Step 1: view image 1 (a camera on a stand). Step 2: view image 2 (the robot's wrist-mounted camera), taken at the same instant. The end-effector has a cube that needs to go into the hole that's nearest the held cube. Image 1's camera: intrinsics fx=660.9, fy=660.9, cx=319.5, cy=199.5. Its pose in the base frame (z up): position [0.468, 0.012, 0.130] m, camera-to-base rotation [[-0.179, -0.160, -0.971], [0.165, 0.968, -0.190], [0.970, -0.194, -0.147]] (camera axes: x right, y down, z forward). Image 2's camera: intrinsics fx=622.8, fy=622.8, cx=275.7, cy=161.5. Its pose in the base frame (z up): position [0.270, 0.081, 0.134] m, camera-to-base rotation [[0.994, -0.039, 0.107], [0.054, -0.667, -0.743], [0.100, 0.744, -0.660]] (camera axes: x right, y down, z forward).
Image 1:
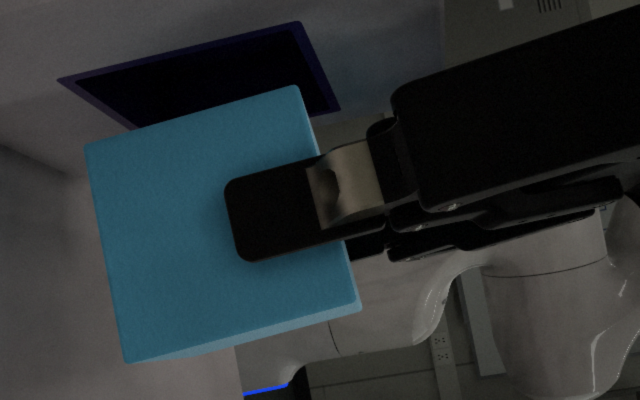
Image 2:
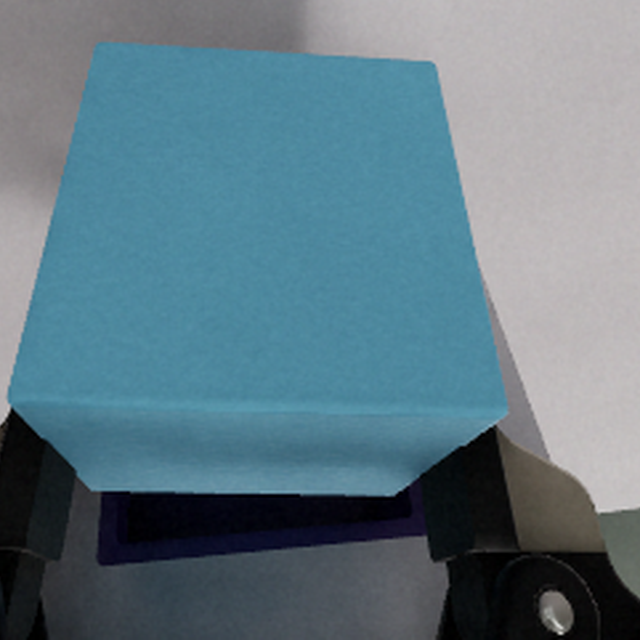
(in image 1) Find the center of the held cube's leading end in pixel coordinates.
(215, 144)
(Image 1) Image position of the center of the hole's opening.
(217, 97)
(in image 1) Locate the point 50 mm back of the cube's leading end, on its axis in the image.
(252, 300)
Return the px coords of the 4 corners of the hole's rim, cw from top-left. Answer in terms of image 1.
(72, 81), (290, 28), (330, 109), (164, 145)
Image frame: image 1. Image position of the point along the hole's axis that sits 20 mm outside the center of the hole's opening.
(224, 157)
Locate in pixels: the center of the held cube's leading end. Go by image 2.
(249, 341)
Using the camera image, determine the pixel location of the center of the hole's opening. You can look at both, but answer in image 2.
(257, 381)
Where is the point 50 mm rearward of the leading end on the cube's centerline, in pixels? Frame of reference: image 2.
(262, 227)
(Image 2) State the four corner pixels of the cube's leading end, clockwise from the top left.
(132, 219), (370, 229), (397, 496), (87, 492)
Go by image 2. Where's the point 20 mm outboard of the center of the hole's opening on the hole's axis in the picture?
(265, 343)
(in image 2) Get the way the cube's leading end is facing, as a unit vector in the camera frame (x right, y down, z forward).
[-0.08, 0.59, 0.80]
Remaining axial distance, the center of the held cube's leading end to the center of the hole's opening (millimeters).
14 mm
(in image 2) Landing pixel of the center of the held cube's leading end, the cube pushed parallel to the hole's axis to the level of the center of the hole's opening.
(244, 368)
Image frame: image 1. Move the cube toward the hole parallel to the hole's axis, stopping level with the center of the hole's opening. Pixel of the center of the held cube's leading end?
(210, 102)
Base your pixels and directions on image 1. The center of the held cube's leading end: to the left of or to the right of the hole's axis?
Left
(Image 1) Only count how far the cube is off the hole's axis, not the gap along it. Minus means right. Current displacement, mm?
2 mm
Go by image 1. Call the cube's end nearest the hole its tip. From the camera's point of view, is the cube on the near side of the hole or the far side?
The far side.
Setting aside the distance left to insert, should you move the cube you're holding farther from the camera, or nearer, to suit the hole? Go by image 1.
Nearer
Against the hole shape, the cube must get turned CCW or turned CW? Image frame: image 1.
CCW
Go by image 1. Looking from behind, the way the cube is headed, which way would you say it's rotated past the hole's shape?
Clockwise.
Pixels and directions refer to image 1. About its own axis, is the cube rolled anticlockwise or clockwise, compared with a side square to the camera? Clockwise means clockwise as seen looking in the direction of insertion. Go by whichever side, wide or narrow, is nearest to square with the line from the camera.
Anticlockwise
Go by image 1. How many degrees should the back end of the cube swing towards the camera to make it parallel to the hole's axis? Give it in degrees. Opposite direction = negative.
0
